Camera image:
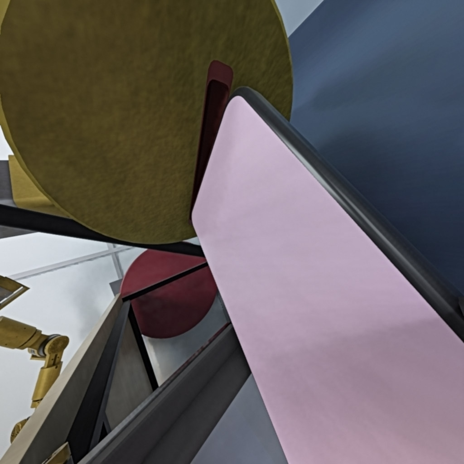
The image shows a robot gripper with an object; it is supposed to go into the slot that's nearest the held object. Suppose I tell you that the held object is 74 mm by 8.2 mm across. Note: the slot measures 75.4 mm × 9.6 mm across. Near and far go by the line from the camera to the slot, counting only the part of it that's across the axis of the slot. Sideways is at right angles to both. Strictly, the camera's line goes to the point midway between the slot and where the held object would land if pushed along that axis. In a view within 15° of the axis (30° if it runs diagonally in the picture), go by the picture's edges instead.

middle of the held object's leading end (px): (209, 172)
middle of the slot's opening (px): (203, 173)
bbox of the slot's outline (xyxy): [190, 79, 228, 220]
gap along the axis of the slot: 6.6 mm
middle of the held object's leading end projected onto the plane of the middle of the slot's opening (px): (203, 165)
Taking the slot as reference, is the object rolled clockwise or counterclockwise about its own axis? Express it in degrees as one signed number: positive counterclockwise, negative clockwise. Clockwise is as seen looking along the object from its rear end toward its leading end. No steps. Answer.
-3
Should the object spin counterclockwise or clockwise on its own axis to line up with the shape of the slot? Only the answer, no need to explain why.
counterclockwise
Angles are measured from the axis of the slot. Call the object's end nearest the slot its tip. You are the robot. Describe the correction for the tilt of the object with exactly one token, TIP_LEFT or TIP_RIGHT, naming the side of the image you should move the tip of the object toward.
TIP_LEFT
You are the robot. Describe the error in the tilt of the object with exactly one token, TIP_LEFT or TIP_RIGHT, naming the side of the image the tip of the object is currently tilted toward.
TIP_RIGHT
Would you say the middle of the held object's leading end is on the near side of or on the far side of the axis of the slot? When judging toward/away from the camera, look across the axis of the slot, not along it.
near side
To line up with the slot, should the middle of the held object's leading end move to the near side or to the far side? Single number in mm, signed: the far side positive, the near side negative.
3.9
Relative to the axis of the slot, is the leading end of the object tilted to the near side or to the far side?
near side
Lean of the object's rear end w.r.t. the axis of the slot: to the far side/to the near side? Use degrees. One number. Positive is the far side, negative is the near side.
2
